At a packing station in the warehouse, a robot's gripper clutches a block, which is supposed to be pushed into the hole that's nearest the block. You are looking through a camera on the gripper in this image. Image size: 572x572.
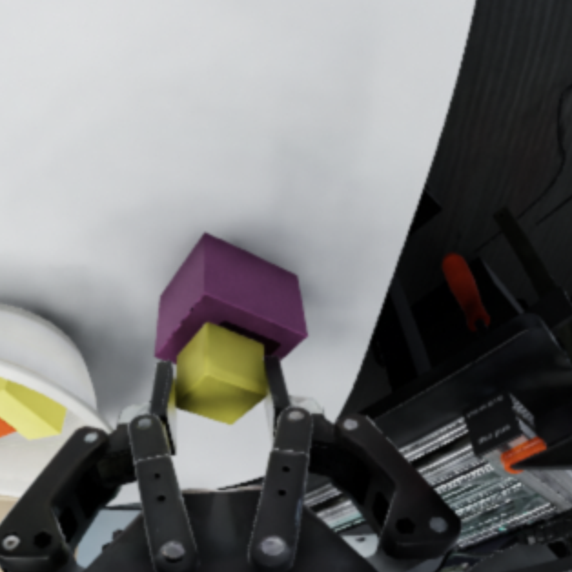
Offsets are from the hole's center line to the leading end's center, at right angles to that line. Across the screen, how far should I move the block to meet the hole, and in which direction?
7.0 mm to the right
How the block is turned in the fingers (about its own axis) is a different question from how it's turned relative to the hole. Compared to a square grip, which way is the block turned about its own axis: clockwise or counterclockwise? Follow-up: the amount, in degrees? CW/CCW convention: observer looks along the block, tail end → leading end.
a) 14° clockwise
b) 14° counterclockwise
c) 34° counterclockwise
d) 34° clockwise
d
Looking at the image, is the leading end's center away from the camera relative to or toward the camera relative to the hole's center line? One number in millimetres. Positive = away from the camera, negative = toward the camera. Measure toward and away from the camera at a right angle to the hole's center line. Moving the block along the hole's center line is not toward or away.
-3.2
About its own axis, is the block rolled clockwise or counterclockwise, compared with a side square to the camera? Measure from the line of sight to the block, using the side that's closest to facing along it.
Clockwise
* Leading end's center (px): [219, 349]
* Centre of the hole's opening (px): [235, 350]
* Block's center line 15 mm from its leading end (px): [219, 377]
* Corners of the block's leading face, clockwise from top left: [207, 319], [265, 343], [230, 375], [176, 355]
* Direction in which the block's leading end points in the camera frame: [0.02, -0.81, 0.58]
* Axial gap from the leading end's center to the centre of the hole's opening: 1.4 mm
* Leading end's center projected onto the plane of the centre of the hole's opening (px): [219, 346]
